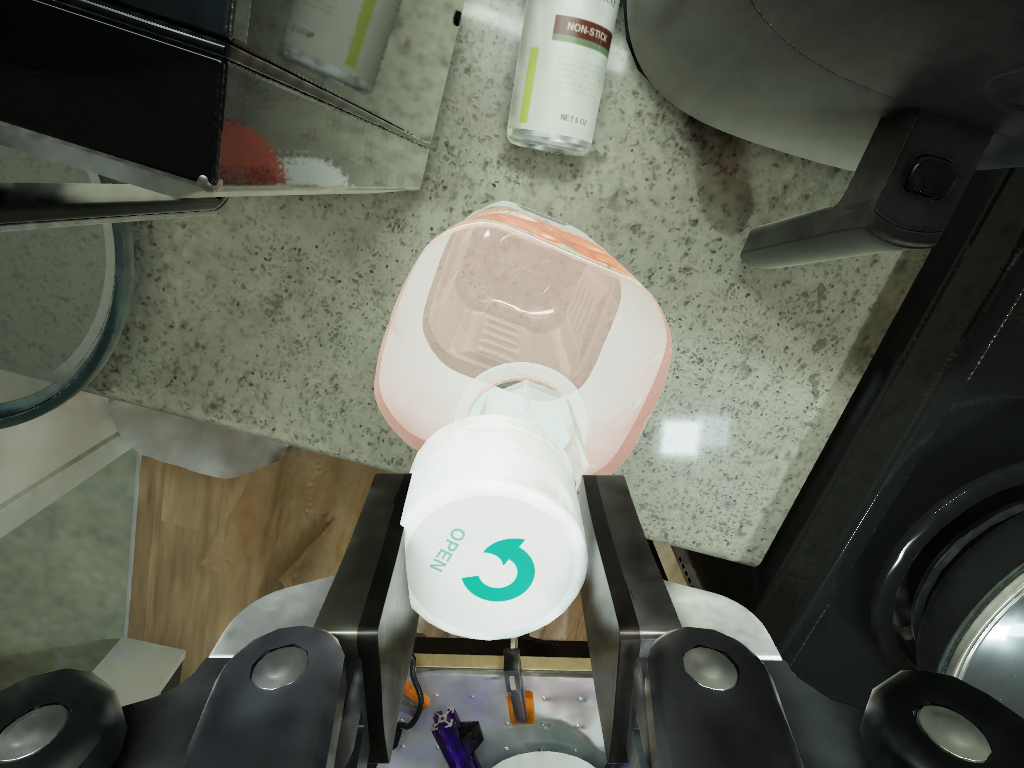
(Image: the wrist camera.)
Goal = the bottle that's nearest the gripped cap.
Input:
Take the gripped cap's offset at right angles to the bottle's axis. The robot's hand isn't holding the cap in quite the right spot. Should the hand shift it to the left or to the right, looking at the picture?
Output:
It should shift it to the right.
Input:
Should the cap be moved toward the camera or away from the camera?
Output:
away from the camera
